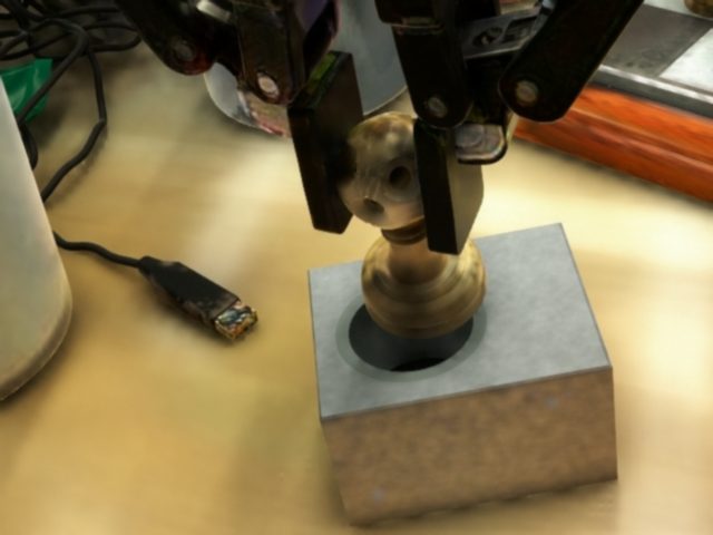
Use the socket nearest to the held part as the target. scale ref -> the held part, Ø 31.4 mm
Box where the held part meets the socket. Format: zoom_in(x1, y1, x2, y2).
zoom_in(200, 10, 620, 430)
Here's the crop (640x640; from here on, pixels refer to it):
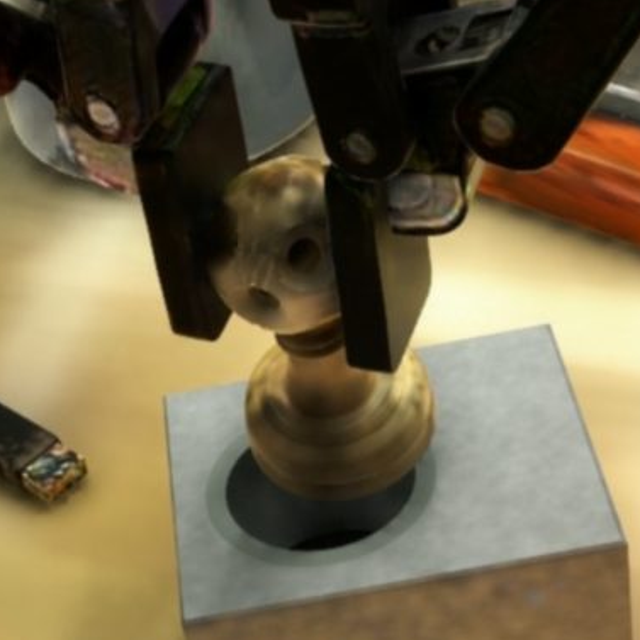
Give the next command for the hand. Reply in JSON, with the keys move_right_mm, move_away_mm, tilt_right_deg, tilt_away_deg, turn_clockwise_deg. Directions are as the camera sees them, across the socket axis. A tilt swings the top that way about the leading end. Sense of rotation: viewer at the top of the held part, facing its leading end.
{"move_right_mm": -5.5, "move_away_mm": -3.8, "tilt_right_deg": 3, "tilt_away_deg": 12, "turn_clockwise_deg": 0}
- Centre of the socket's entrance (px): (320, 480)
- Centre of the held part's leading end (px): (342, 422)
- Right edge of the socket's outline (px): (415, 463)
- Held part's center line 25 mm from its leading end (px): (317, 330)
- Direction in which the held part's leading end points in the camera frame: [0.20, 0.58, 0.79]
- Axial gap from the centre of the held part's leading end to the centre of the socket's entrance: 8.6 mm
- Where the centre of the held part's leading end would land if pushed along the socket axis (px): (349, 459)
